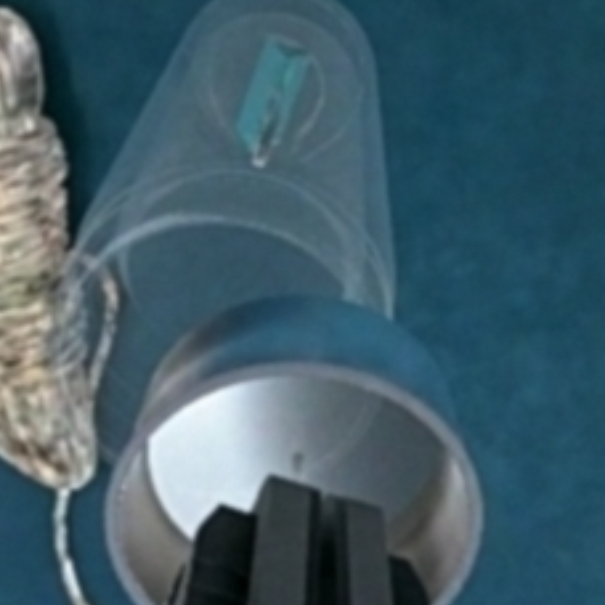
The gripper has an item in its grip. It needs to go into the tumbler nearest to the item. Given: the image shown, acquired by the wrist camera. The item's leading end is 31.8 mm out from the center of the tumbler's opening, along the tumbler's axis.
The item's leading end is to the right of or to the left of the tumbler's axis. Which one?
right
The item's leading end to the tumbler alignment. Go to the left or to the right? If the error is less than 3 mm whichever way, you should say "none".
left
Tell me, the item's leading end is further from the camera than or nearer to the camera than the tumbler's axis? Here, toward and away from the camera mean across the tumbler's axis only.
nearer
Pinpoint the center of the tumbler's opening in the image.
(219, 362)
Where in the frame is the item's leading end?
(299, 432)
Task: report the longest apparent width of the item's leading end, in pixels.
313
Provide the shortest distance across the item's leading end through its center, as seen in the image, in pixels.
263
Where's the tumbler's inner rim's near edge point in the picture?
(235, 225)
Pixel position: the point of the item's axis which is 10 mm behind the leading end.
(297, 473)
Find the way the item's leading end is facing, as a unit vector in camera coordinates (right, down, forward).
[-0.05, -0.36, 0.93]
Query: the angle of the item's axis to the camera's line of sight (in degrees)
35
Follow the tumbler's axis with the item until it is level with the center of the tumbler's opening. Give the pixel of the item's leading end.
(306, 329)
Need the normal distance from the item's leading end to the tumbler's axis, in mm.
17
